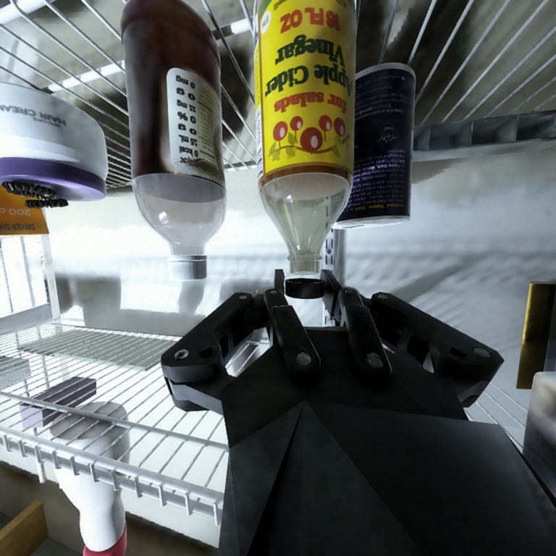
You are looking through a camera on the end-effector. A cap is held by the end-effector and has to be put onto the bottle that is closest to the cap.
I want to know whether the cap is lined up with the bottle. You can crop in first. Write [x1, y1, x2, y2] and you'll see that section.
[240, 240, 340, 340]
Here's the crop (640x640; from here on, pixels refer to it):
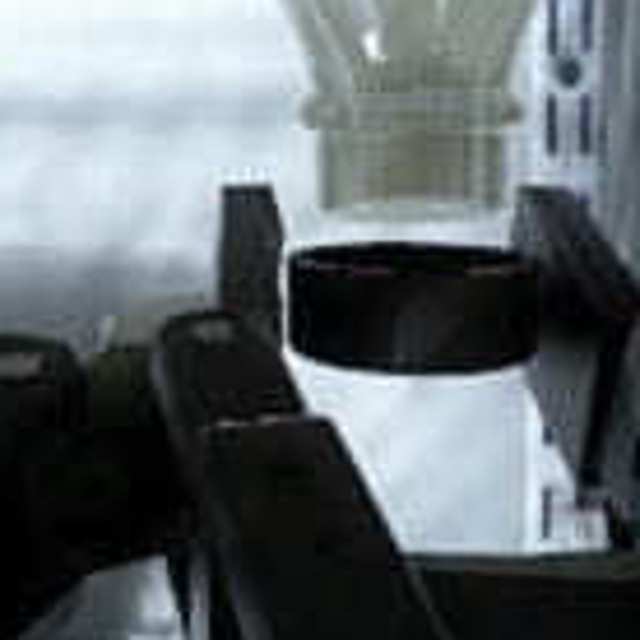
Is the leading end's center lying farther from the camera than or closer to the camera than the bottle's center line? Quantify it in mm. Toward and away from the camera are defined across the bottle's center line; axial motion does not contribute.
Hard to tell from this view: probably between 15 mm closer and 9 mm farther. A closer look or another angle would help.
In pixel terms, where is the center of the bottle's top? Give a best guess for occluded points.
(410, 214)
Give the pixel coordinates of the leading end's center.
(412, 255)
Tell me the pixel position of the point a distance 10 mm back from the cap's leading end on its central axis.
(410, 338)
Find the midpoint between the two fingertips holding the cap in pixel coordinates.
(390, 248)
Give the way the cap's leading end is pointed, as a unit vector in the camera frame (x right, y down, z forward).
[0.00, -0.99, -0.12]
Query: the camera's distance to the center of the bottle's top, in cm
16.2 cm
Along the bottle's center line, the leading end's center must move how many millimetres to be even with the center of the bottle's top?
4 mm
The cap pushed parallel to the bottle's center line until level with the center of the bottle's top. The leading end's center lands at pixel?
(412, 221)
